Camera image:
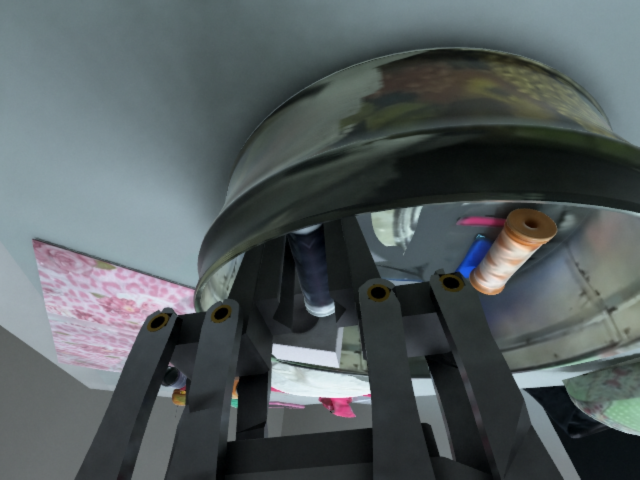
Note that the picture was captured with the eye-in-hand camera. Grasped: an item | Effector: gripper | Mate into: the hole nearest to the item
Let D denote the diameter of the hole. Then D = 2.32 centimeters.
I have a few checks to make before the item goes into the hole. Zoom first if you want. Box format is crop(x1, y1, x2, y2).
crop(260, 200, 410, 350)
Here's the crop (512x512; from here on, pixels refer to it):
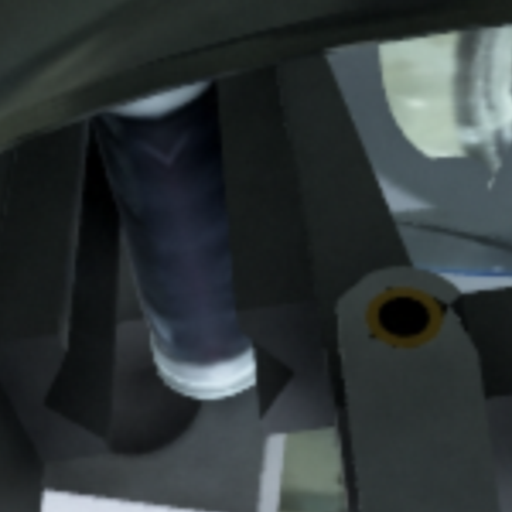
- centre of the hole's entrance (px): (135, 384)
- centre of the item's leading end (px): (216, 350)
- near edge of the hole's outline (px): (156, 450)
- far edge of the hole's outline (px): (116, 324)
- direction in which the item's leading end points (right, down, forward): [0.17, 0.81, 0.57]
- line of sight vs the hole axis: 24 deg
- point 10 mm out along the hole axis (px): (124, 360)

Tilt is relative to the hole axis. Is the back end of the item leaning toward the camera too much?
No

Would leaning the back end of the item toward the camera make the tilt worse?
No
